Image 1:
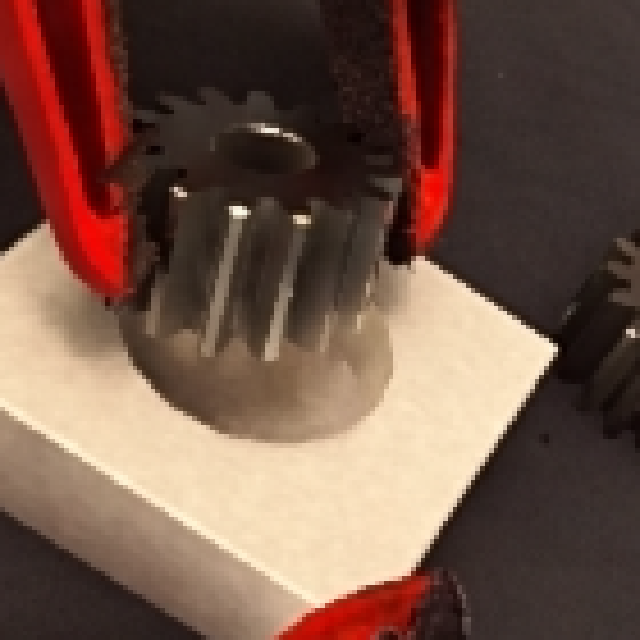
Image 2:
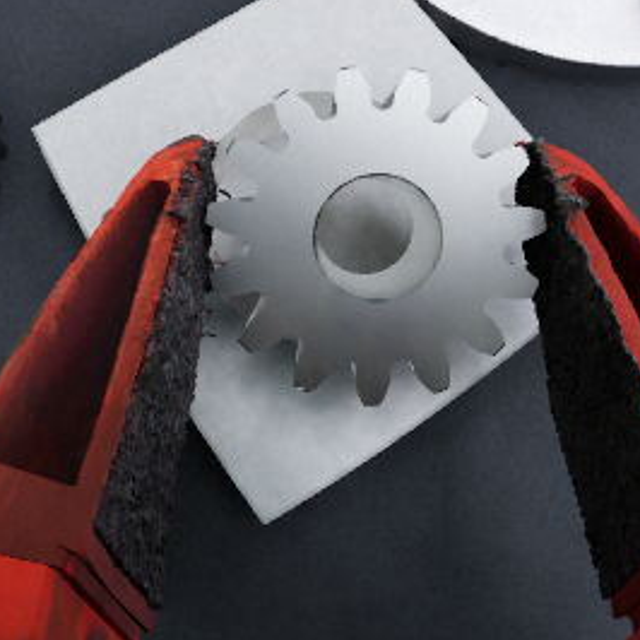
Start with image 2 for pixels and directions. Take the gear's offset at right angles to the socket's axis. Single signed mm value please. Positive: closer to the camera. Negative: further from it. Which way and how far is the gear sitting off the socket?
4
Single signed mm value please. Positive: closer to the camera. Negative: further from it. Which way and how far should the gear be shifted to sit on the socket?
-4
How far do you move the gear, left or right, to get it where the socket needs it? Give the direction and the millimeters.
6 mm left
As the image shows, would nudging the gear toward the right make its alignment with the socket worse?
Yes
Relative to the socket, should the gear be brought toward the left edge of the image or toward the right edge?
It should be brought toward the left edge.
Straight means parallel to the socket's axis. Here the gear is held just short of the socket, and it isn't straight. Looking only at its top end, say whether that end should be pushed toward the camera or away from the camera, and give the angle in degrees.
Away from the camera, 19°
